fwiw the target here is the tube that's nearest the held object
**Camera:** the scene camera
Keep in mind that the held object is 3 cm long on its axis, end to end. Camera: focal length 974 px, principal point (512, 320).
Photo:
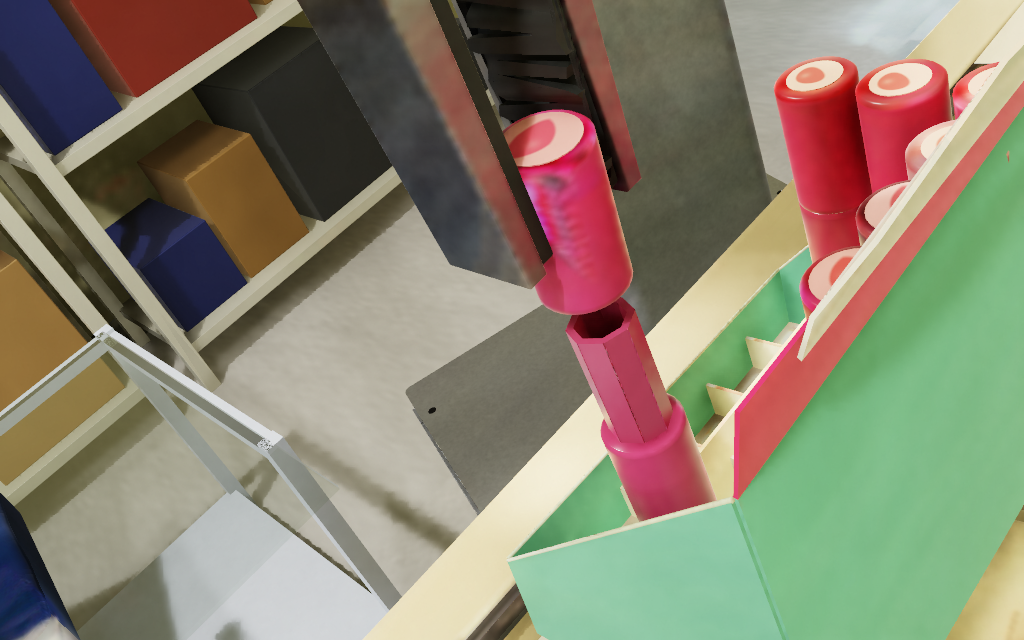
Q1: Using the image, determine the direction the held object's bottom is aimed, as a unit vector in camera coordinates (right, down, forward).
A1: [0.28, 0.70, 0.66]

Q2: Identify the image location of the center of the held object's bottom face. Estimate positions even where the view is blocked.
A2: (585, 281)

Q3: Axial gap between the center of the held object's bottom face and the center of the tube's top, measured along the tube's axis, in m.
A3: 0.0089 m

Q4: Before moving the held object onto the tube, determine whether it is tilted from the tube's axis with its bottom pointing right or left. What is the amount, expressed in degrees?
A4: left, 3.6°

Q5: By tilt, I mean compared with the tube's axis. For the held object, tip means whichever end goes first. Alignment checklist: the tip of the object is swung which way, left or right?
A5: left

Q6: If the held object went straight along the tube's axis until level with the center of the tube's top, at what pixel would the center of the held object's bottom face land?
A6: (600, 319)

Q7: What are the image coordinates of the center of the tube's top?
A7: (599, 320)

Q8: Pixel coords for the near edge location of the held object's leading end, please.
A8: (597, 312)

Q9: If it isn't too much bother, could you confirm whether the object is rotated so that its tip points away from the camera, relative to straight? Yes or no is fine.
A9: Yes

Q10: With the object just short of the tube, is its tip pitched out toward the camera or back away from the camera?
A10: Back away from the camera

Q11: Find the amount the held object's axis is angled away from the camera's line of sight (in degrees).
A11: 49.4°
